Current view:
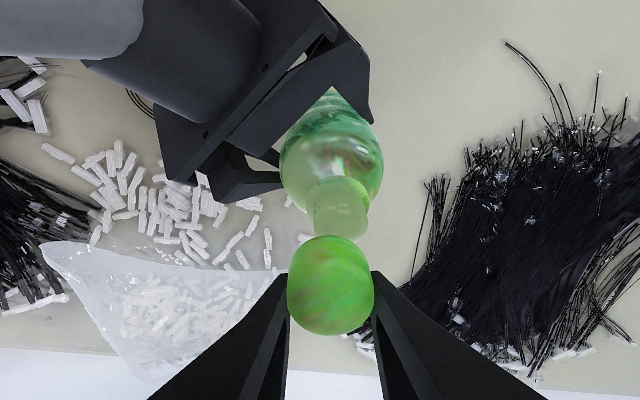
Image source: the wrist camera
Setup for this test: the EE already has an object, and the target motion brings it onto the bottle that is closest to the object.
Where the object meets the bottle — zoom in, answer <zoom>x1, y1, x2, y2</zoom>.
<zoom>240, 190, 410, 360</zoom>
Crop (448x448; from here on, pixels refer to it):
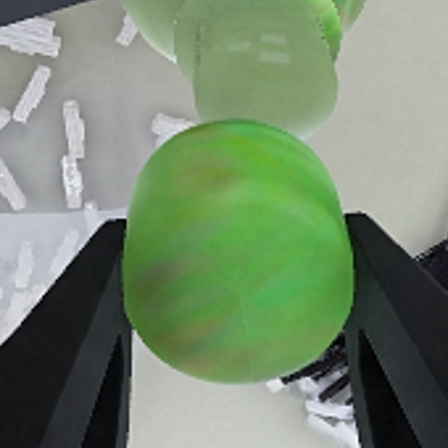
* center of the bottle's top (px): (266, 94)
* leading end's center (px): (233, 211)
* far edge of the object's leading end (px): (244, 300)
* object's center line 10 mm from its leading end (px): (235, 250)
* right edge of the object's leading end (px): (337, 200)
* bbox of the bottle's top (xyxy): [193, 31, 338, 151]
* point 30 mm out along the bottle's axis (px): (284, 219)
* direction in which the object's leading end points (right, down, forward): [-0.01, -0.31, 0.95]
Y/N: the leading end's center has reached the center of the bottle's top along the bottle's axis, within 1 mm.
no
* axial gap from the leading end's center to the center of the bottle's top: 24.4 mm
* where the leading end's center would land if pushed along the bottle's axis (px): (226, 111)
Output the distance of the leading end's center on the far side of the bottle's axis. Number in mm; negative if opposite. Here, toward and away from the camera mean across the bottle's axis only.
2.8
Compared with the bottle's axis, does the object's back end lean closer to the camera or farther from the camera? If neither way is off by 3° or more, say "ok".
closer
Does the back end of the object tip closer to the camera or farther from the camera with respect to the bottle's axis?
closer
